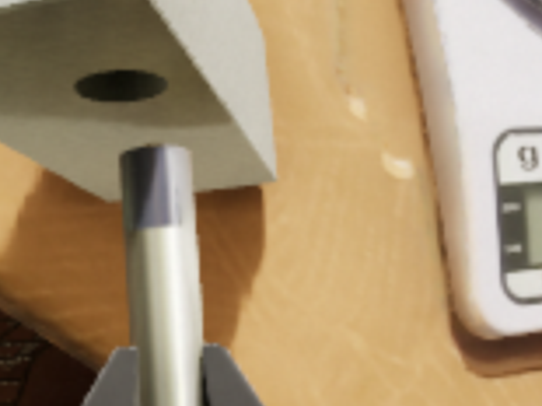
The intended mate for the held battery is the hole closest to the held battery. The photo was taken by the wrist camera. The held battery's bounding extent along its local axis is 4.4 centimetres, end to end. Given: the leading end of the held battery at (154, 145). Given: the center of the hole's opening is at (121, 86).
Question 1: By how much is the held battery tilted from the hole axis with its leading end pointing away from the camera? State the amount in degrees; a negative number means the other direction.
-2

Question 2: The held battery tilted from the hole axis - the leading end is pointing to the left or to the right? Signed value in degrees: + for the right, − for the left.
-1
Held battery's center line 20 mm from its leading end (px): (162, 282)
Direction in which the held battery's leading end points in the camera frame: [-0.06, -0.98, 0.20]
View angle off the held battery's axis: 76 deg
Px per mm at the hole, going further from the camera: 2.3
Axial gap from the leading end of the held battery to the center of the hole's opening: 1.01 cm
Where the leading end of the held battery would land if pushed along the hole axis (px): (150, 80)
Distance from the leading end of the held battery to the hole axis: 0.50 cm
